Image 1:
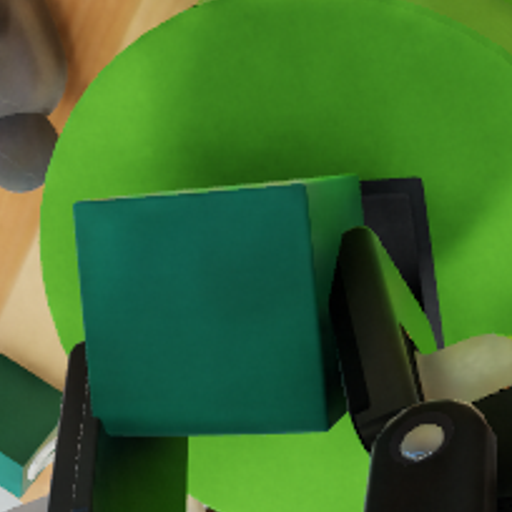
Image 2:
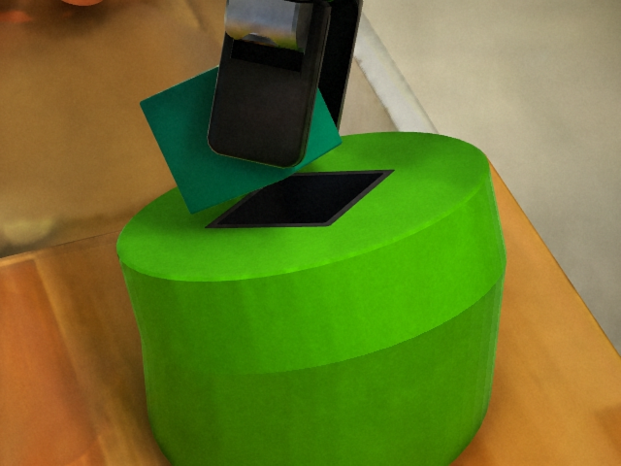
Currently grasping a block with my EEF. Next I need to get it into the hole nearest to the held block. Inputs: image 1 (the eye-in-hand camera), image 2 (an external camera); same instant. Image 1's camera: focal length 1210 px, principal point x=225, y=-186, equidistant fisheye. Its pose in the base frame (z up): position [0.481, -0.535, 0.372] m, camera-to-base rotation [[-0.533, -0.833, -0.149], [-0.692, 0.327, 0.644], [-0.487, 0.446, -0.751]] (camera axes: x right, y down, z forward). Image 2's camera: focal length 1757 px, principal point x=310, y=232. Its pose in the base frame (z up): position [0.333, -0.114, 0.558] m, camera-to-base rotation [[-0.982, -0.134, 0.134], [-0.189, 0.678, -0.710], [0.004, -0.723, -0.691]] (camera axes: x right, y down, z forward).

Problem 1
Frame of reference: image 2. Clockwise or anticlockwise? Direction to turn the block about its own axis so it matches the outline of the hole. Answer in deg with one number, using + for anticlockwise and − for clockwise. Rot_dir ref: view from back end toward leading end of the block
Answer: -2

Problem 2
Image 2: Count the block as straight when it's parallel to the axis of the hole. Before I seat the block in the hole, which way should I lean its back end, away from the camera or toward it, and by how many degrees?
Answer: Toward the camera, by 13 degrees.

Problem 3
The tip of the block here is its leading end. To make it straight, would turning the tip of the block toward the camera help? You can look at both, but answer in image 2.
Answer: No

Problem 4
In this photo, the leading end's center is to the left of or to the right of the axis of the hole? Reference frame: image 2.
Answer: Left

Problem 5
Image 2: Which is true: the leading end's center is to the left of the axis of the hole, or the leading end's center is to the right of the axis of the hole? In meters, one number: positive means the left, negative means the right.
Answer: 0.0065

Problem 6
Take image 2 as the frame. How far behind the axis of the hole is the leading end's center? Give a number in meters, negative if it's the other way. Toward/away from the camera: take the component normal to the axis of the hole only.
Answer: -0.0011

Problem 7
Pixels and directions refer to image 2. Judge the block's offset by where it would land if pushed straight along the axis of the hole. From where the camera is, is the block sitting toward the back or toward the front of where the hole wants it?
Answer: front

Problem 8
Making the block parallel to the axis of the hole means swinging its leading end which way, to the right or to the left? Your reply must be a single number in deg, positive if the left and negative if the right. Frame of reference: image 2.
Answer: 11

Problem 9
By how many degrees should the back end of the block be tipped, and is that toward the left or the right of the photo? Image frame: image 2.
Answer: 11°, toward the right.

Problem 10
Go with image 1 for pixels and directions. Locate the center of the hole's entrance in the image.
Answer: x=318, y=296

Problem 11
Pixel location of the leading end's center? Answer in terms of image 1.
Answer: x=267, y=286

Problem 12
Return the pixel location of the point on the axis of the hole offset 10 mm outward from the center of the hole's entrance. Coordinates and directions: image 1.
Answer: x=297, y=325

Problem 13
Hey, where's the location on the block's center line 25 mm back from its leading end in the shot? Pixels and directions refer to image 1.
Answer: x=206, y=311

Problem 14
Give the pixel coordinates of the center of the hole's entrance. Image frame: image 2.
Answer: x=300, y=198

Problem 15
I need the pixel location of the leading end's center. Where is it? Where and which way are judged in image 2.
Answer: x=267, y=179

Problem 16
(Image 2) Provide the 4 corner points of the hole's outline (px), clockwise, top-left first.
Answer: x=215, y=224, x=278, y=176, x=384, y=172, x=325, y=222

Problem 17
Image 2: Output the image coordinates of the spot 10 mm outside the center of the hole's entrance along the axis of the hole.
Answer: x=291, y=159

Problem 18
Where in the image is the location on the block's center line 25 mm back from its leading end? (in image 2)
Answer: x=223, y=82

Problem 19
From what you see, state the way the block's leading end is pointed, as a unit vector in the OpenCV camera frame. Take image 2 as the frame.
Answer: [0.41, 0.90, 0.12]

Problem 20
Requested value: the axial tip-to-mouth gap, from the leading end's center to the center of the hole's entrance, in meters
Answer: 0.0071 m

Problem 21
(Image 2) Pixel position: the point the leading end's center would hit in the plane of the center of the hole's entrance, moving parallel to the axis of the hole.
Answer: x=274, y=206

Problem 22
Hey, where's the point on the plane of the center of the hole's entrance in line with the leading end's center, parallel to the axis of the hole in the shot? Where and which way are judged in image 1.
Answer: x=283, y=267

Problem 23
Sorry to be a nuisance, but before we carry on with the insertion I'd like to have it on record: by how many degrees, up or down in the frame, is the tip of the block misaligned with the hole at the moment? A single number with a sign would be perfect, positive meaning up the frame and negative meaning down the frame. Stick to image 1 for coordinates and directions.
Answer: -17°

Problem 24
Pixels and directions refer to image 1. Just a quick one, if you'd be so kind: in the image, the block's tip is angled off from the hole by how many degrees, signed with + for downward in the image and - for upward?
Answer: +17°
